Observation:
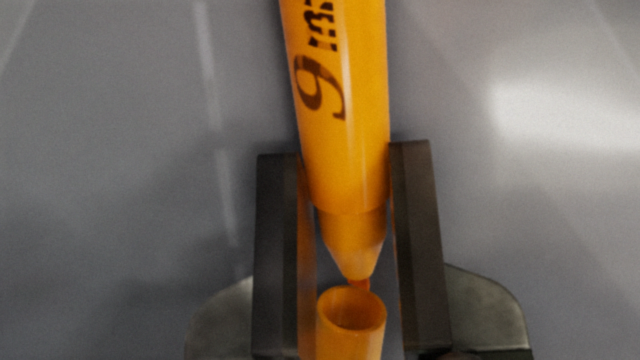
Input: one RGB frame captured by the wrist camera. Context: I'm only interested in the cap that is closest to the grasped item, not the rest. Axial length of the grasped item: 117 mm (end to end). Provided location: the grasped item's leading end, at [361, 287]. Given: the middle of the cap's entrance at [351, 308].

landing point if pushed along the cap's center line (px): [358, 306]
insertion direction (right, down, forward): [-0.10, 0.84, 0.53]
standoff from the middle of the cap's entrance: 5.8 mm
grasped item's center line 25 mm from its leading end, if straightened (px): [378, 194]
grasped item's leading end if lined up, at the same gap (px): [355, 289]
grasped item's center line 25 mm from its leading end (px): [353, 195]
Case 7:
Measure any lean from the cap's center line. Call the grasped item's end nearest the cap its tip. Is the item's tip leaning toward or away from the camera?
It's leaning away from the camera.
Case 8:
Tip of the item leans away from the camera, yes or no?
Yes
